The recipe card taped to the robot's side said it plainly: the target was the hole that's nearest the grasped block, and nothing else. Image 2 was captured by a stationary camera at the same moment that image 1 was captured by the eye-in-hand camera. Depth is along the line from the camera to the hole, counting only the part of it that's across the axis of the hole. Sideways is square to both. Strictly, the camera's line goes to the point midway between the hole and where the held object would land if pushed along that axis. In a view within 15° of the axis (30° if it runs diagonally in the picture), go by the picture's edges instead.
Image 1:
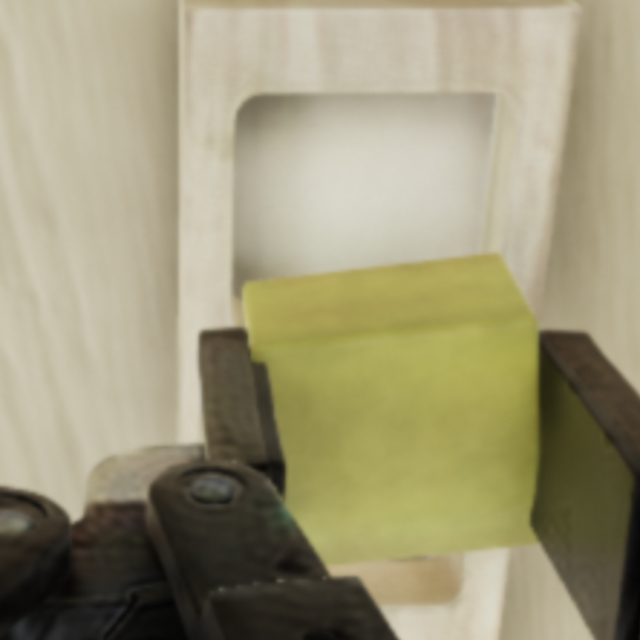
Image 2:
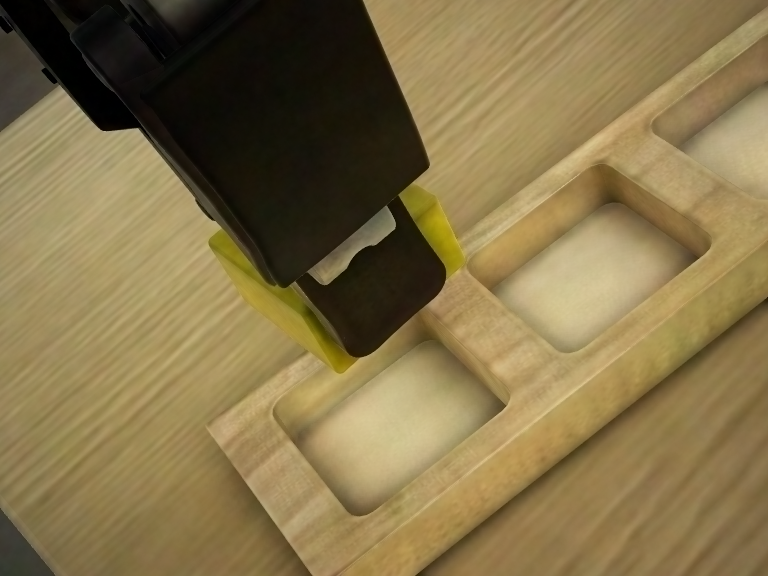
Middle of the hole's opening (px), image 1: [368, 220]
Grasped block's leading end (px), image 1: [378, 374]
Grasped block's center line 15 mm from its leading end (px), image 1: [398, 441]
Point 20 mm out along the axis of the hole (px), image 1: [394, 283]
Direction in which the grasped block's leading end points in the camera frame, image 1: [0.02, -0.42, 0.91]
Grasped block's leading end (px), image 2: [354, 283]
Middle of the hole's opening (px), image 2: [387, 403]
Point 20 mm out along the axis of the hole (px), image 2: [349, 339]
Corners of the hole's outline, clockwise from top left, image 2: [265, 407], [414, 297], [520, 399], [356, 523]
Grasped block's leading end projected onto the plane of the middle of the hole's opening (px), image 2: [419, 399]
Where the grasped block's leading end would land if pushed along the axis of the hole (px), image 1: [336, 254]
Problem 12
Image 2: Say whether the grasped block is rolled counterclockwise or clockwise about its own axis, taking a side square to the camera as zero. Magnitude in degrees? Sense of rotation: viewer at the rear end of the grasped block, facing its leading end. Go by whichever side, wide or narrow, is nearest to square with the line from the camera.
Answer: Counterclockwise, 18.1°
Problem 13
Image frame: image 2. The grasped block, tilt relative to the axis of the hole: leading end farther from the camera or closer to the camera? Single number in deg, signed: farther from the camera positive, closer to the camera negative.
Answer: 1.1
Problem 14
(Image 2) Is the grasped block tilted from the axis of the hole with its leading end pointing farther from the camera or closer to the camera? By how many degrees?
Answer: Farther, 1.1°
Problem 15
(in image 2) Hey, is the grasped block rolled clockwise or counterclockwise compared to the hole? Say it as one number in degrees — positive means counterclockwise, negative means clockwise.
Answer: 7.9
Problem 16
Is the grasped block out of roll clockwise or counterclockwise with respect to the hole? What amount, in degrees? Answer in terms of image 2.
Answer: Counterclockwise, 7.9°
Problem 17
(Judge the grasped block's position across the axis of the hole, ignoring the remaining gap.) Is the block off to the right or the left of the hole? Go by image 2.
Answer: It's off to the right.
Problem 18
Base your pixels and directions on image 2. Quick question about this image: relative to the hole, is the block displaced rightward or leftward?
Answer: It's displaced rightward.
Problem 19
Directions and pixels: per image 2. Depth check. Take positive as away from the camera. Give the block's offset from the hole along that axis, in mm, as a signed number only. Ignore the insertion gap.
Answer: -3
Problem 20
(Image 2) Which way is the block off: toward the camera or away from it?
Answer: Toward the camera, 3 mm.
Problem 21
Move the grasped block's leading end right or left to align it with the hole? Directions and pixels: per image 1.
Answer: Right
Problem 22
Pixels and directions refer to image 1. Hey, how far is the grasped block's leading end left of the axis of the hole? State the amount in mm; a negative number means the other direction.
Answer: 6
